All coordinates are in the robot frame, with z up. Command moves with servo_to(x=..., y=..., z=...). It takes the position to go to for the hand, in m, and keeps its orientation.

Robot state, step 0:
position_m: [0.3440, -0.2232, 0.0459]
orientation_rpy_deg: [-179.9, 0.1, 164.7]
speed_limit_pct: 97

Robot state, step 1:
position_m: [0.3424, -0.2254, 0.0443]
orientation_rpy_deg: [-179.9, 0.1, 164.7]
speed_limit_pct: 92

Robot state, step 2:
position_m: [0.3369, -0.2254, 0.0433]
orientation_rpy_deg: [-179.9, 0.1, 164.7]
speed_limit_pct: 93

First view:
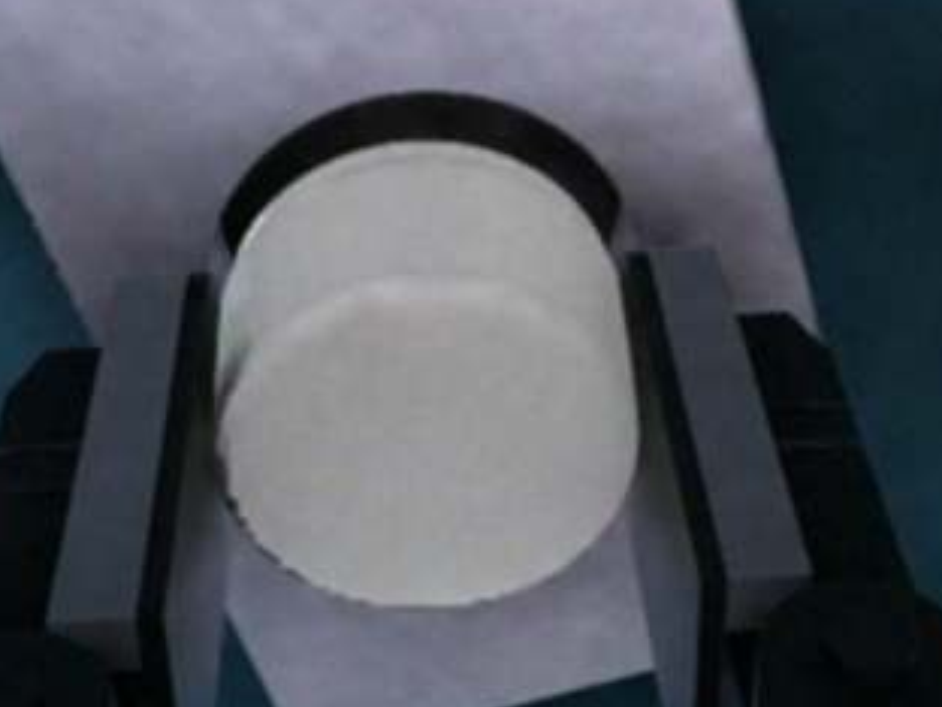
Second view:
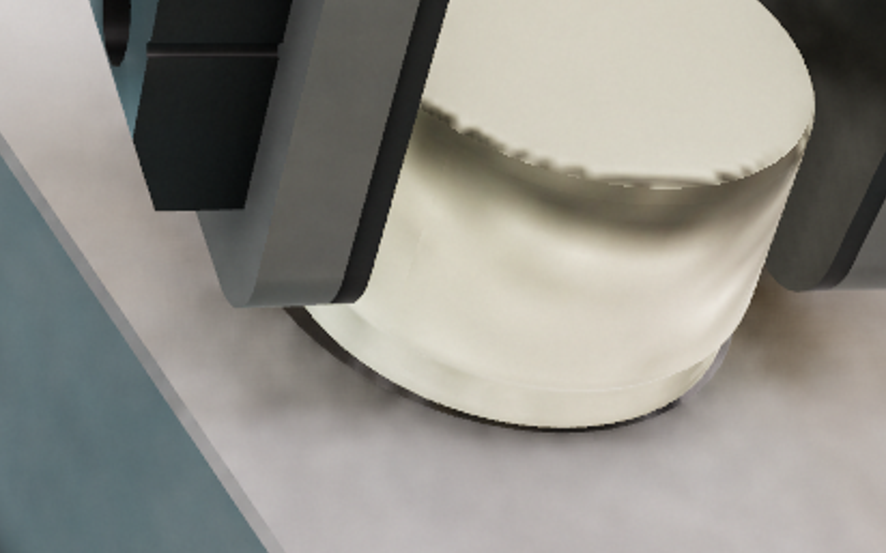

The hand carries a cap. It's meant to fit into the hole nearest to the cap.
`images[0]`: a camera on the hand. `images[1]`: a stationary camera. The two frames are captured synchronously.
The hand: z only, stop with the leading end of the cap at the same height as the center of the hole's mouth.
servo_to(x=0.3369, y=-0.2254, z=0.0427)
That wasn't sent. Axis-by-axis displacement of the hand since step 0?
[-0.0071, -0.0022, -0.0026]
